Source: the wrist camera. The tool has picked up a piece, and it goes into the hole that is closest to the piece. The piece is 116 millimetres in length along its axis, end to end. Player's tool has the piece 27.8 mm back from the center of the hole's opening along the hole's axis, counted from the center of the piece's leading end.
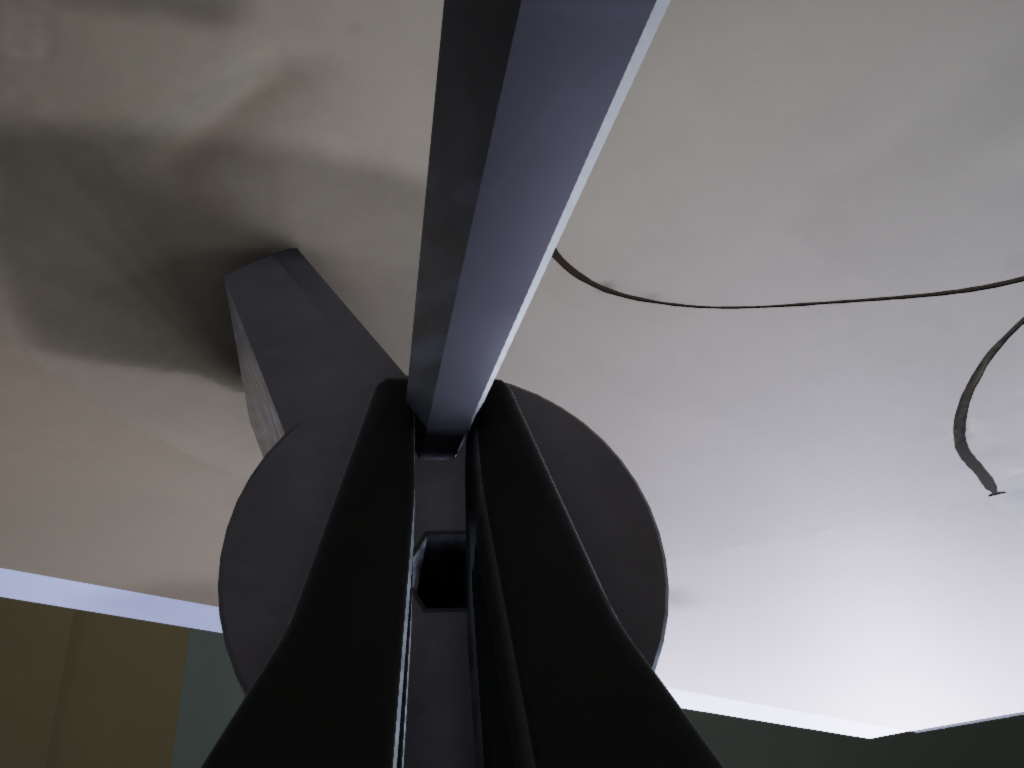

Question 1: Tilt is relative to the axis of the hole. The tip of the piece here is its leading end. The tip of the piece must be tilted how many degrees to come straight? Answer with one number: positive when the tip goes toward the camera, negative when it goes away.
+16°
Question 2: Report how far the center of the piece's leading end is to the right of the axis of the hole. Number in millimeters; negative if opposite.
-4.7
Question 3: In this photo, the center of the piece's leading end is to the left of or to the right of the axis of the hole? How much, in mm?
left, 4.7 mm
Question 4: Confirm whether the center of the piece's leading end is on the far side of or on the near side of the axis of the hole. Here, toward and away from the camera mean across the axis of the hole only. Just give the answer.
far side
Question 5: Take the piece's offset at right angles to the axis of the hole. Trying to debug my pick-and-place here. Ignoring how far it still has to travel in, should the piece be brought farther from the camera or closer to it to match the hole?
Closer
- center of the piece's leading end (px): (436, 431)
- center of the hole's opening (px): (449, 570)
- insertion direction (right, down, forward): [-0.13, 0.46, 0.88]
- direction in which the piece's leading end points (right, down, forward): [-0.11, 0.20, 0.97]
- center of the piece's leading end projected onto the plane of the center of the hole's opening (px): (421, 523)
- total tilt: 16 degrees
